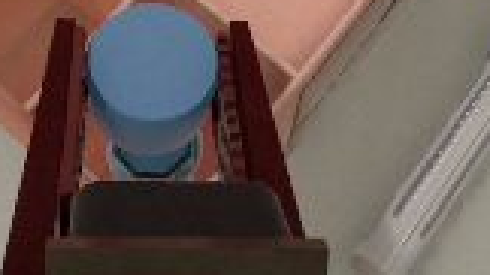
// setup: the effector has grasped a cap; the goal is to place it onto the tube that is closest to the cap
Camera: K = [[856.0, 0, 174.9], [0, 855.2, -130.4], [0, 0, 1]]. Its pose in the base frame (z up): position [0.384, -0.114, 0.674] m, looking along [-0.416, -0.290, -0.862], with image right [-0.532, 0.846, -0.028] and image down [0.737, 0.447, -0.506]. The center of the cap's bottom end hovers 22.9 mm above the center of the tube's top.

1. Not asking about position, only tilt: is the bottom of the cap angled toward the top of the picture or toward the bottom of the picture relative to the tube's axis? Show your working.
Bottom at x=148, y=102
20 mm back along its center line: x=152, y=61
If it were straight, that would be at x=143, y=75
The difference has a component of 14.6 px toward the top of the picture
At about 4.8 px/mm, that's 14.6 / 4.8 = 3.0 mm
Its back end leans asin(3.0 / 20) = 9° that way, so its bottom points toward the bottom of the picture
Final answer: down

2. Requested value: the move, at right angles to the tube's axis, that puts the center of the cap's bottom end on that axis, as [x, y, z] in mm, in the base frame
[2.1, 1.1, 0.0]

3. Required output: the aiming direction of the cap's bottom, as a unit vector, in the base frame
[0.18, 0.00, -0.98]

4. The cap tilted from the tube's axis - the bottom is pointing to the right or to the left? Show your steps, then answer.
Bottom at x=148, y=102
20 mm back along its center line: x=152, y=61
If it were straight, that would be at x=143, y=75
The difference has a component of 9.1 px to the right
At about 4.9 px/mm, that's 9.1 / 4.9 = 1.9 mm
Its back end leans asin(1.9 / 20) = 5° that way, so its bottom points to the left
Final answer: left

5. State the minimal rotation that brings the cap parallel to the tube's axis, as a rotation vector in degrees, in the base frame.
[0, 10, 0]

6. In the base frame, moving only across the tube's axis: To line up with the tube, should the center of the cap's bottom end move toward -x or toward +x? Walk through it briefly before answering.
Move to the right ≈ -0.2 mm, along [-0.53, 0.85, 0.00]
Move toward the bottom of the picture ≈ 2.4 mm, along [0.85, 0.53, 0.00]
x: -0.2 × -0.53 + 2.4 × 0.85 = 2.1 mm
Final answer: +x

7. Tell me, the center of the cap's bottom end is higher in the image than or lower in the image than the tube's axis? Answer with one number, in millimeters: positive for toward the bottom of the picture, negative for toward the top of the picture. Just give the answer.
-2.4

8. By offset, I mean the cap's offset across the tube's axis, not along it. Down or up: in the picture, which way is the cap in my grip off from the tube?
up

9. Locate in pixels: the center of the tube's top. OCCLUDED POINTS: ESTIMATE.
x=152, y=137

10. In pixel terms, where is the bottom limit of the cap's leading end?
x=148, y=158

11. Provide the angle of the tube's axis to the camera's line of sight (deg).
13

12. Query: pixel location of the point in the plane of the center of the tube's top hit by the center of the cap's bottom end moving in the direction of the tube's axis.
x=153, y=127
